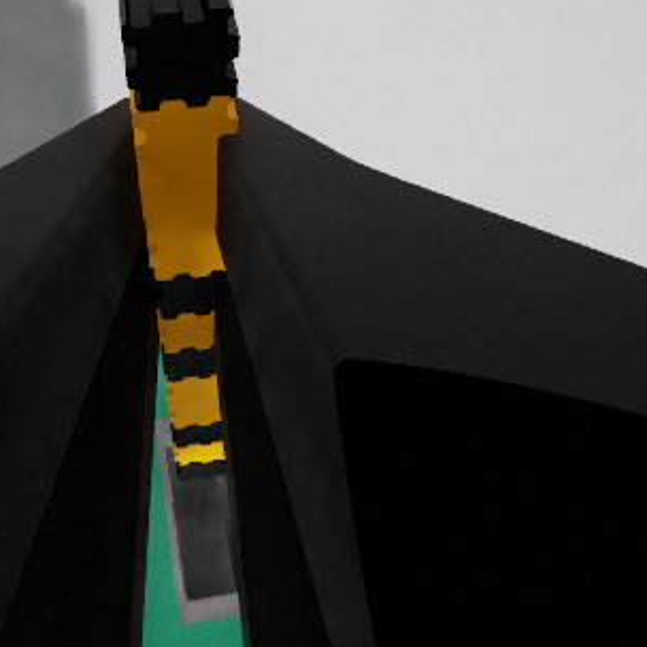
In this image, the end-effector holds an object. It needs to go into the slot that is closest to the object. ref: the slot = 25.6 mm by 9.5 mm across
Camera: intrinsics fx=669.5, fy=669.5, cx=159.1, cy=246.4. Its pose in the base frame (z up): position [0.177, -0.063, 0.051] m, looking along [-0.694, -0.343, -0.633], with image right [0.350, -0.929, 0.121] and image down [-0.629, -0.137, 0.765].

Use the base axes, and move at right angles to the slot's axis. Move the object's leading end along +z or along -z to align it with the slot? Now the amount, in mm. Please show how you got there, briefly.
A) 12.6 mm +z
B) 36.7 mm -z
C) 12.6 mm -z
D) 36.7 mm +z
Move right ≈ 0.3 mm, along [0.42, -0.90, 0.09]
Move farther from the camera ≈ -12.6 mm, along [0.04, -0.08, -1.00]
z: 0.3 × 0.09 + -12.6 × -1.0 = 12.6 mm
=> A
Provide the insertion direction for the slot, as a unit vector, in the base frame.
[-0.91, -0.42, 0.00]
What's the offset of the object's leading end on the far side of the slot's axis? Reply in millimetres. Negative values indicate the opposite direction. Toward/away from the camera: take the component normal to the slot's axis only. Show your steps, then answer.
Leading end at (193, 406), slot at (202, 507)
Gap along the axis ≈ 9.4 mm
Pushed straight in, it lands at (195, 431)
Its miss has a component of 76.2 px farther from the camera
Scale that way ≈ 6.05 px/mm
Offset = 76.2 / 6.05 = 12.6 mm
=> 12.6
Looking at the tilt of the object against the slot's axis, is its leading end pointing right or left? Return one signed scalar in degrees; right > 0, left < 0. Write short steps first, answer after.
Leading end at (193, 406)
50 mm back along its center line: (182, 189)
If it were straight, that would be at (177, 185)
The difference has a component of 4.3 px right
At about 10.01 px/mm, that's 4.3 / 10.01 = 0.4 mm
Its back end leans asin(0.4 / 50) = 0° that way
=> 0
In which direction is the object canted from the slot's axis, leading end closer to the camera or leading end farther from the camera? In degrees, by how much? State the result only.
1° farther
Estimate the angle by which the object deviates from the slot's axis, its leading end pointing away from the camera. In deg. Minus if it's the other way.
1
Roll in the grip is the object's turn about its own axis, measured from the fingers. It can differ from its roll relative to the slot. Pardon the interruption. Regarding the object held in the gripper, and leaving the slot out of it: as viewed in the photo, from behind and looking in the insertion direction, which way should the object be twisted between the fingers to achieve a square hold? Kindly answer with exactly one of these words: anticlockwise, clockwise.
clockwise
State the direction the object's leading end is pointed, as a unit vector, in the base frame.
[-0.91, -0.41, -0.02]
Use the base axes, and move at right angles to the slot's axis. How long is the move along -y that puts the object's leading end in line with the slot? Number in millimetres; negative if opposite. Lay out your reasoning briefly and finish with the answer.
Move right ≈ 0.3 mm, along [0.42, -0.90, 0.09]
Move farther from the camera ≈ -12.6 mm, along [0.04, -0.08, -1.00]
y: 0.3 × -0.9 + -12.6 × -0.08 = 0.7 mm
=> -0.7
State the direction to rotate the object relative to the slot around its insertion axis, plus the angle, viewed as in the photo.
counterclockwise, 2°
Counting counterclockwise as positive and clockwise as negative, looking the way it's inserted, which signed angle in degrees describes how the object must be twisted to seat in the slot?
2°
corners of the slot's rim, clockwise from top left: (162, 435), (217, 426), (249, 591), (184, 601)
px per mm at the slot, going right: 6.4
